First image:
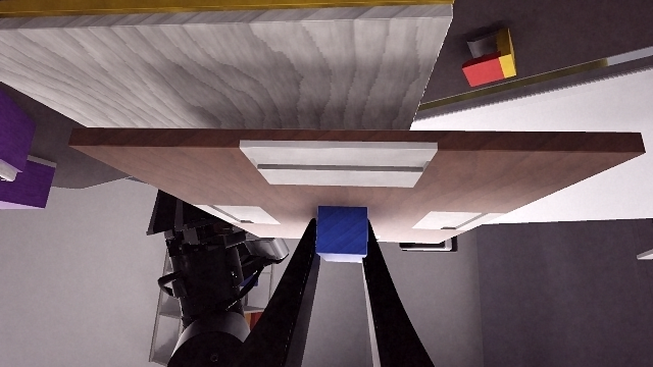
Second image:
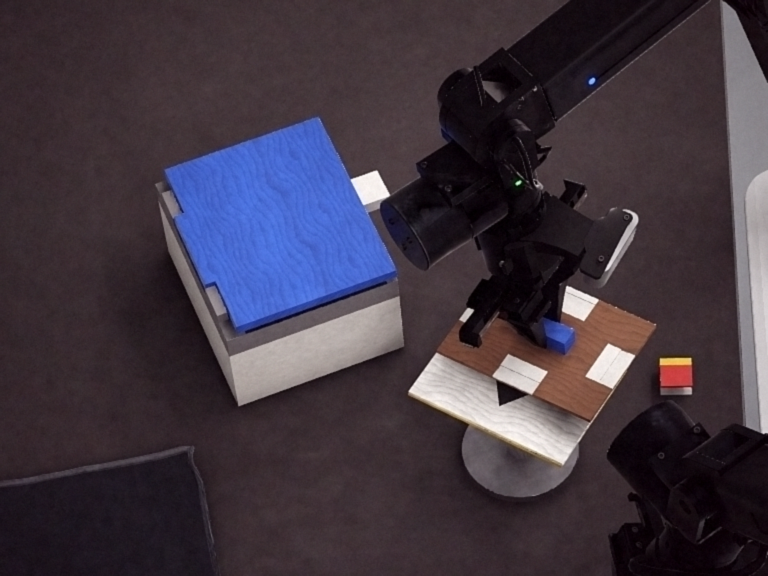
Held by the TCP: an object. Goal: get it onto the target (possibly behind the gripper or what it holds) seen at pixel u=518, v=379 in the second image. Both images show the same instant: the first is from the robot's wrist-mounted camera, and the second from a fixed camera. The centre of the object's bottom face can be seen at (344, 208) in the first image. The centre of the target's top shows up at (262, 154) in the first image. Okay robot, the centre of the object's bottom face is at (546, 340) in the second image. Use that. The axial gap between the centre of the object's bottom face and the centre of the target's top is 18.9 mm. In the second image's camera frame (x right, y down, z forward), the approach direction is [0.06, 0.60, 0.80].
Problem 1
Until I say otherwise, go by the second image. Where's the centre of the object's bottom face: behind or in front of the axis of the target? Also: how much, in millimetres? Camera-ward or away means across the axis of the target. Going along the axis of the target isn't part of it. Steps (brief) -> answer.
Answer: The second image: leading end at (546, 340), target at (518, 379)
The first image: leading end at (344, 208), target at (262, 154)
Let g be the gap along the axis, d the offset away from the second image's camera, and s the offset to the right in the second image
s ≈ 23.5 mm
In the second image it looks 29.7 mm out along the axis: 0.57 g + 0.82 d - 0.01 s = 29.7
In the first image it looks 17.3 mm out along the axis: 0.95 g - 0.24 d + 0.21 s = 17.3
Solving: g = 18.9 mm, d = 23.4 mm
Answer: 23.4 mm behind
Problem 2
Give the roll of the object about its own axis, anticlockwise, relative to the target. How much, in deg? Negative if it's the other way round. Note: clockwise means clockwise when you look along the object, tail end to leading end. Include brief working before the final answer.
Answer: Across its leading end, its midline runs from (471, 306) to (623, 374)
Matched to the target, that would run from (470, 307) to (624, 374)
So it's rolled about 1° clockwise
Answer: -1
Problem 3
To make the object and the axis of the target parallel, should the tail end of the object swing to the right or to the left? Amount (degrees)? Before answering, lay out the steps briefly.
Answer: Leading end at (546, 340)
10 mm back along its center line: (545, 332)
If it were straight, that would be at (546, 333)
The difference has a component of 0.3 px to the left
At about 1.27 px/mm, that's 0.3 / 1.27 = 0.2 mm
Its tail end leans asin(0.2 / 10) = 1° that way, so its leading end points to the right
Answer: 1° right
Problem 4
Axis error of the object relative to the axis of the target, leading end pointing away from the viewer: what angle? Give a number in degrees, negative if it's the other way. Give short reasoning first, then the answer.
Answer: If it were straight, the object would be seen about 36° from end-on
It's seen about 37° from end-on
Its tail end leans 37 - 36 = 1° away from the viewer, so its leading end points toward the viewer
Answer: -1
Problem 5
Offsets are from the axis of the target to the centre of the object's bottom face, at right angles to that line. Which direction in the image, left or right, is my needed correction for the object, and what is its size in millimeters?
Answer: Left, 23.5 mm
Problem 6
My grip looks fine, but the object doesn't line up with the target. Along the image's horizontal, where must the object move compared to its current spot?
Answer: To the left of it.
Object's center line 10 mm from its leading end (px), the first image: (343, 234)
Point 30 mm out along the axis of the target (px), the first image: (255, 232)
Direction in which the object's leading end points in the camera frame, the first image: [0.04, -0.96, 0.28]
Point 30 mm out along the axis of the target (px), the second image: (517, 357)
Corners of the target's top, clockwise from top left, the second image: (475, 297), (628, 366), (562, 464), (407, 391)
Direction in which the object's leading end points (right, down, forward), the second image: [0.09, 0.61, 0.79]
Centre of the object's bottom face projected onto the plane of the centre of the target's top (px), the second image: (546, 354)
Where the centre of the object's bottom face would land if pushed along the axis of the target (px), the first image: (345, 162)
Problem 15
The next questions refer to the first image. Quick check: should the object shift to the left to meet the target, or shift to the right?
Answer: It should shift to the left.
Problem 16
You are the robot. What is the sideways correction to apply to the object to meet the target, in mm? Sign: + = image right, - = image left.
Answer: -33.0 mm
